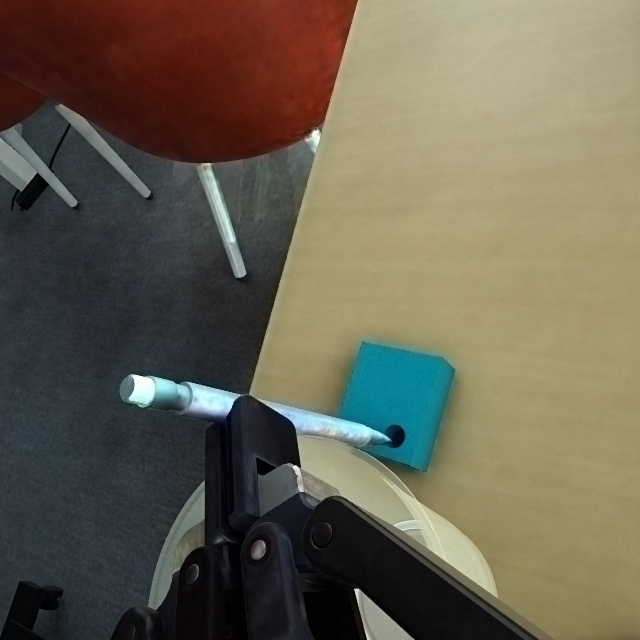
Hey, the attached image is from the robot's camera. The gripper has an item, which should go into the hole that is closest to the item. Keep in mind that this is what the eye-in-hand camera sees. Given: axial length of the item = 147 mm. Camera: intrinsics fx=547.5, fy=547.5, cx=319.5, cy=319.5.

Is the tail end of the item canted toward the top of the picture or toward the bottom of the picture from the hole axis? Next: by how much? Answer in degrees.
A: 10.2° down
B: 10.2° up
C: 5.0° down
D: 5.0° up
C

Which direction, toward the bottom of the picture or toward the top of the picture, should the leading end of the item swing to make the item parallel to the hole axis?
down

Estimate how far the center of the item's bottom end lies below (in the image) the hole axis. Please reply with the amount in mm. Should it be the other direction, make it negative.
+3

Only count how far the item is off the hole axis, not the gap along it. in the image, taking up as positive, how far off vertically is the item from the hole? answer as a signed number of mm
-3 mm

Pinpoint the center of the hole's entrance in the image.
(393, 436)

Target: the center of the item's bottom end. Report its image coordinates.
(391, 441)

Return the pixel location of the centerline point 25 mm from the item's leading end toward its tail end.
(366, 436)

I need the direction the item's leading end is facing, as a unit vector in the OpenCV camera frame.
[0.52, 0.28, 0.81]

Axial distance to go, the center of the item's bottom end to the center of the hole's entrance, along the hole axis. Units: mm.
1 mm

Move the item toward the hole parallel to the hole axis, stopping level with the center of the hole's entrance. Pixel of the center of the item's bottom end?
(392, 442)
